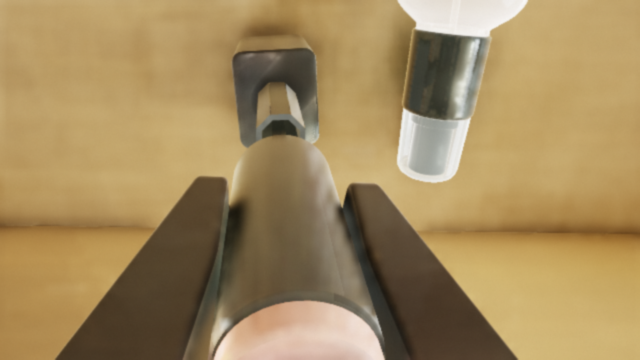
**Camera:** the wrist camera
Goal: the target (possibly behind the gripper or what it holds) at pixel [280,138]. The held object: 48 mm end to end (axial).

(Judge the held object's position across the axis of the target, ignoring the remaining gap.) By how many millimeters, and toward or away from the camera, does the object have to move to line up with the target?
3 mm away from the camera.
